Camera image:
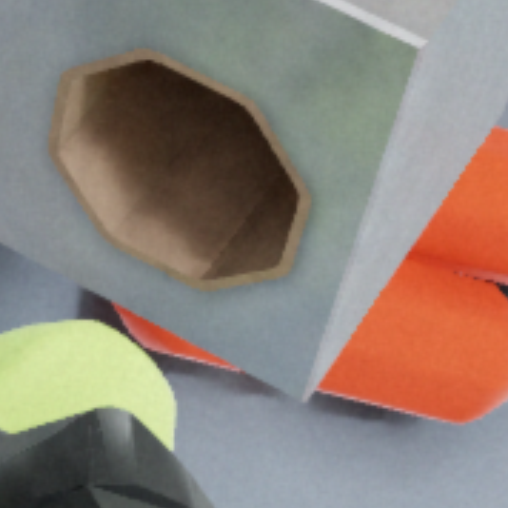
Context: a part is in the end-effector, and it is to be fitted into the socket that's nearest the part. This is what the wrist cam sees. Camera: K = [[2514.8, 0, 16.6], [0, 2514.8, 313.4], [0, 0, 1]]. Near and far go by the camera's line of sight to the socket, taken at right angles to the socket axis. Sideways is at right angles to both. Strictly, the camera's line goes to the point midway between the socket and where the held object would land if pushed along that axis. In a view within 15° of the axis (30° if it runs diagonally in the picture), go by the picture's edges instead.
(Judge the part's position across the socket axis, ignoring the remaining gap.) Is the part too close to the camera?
No.
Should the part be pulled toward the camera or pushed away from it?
pulled
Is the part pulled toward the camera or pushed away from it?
pushed
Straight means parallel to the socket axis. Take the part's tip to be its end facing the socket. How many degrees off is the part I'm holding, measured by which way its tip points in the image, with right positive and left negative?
6°
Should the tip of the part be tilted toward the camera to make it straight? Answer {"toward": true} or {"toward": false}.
{"toward": false}
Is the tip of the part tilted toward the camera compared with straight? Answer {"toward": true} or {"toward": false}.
{"toward": true}
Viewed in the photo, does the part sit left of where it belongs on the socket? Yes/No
No
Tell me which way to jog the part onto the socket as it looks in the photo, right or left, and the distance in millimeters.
Left, 6.4 millimeters
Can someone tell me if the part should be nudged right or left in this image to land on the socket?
It should be nudged left.
